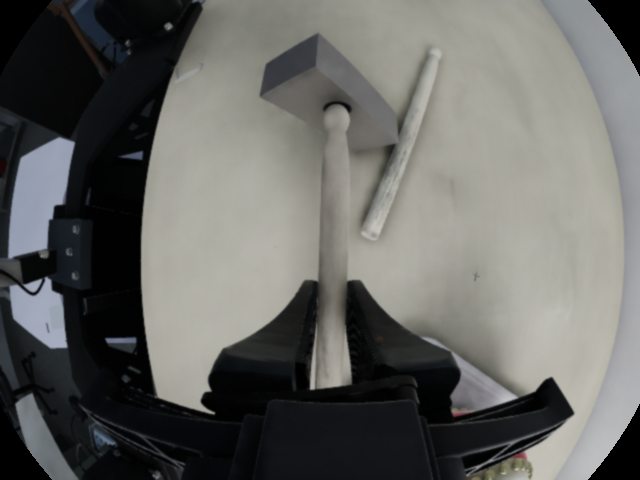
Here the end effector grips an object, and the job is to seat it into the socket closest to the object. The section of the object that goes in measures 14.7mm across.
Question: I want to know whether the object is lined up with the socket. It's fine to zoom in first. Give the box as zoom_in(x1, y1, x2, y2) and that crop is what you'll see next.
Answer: zoom_in(280, 60, 400, 180)
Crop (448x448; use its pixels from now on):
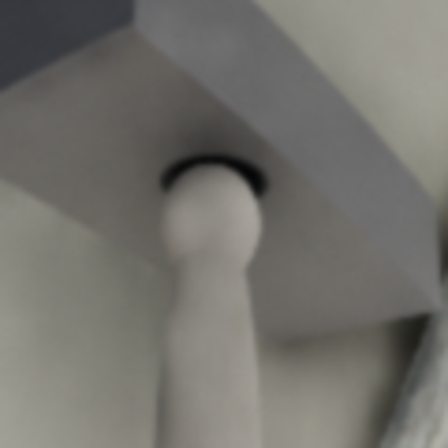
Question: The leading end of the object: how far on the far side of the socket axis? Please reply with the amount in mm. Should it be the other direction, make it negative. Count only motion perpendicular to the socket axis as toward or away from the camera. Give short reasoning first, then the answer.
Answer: Leading end at (210, 169), socket at (214, 183)
Gap along the axis ≈ 2.2 mm
Pushed straight in, it lands at (210, 158)
Its miss has a component of 25.1 px nearer to the camera
Scale that way ≈ 3.39 px/mm
Offset = 25.1 / 3.39 = 7.4 mm
Answer: -7.4
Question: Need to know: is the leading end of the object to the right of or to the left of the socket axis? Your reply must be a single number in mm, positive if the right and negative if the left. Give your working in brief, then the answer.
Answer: Leading end at (210, 169), socket at (214, 183)
Gap along the axis ≈ 2.2 mm
Pushed straight in, it lands at (210, 158)
Its miss has a component of 4.3 px to the left
Scale that way ≈ 6.42 px/mm
Offset = 4.3 / 6.42 = 0.7 mm
Answer: -0.7
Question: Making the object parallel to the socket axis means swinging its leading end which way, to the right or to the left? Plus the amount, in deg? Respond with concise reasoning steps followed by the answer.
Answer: Leading end at (210, 169)
30 mm back along its center line: (208, 344)
If it were straight, that would be at (205, 344)
The difference has a component of 3.1 px to the right
At about 7.11 px/mm, that's 3.1 / 7.11 = 0.4 mm
Its tail end leans asin(0.4 / 30) = 1° that way, so its leading end points to the left
Answer: right, 1°
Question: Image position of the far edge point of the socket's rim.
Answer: (213, 207)
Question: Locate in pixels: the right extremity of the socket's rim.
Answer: (263, 185)
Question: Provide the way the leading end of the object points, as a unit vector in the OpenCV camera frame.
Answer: [0.03, -1.00, 0.04]
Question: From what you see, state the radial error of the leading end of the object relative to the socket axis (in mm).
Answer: 7.4 mm
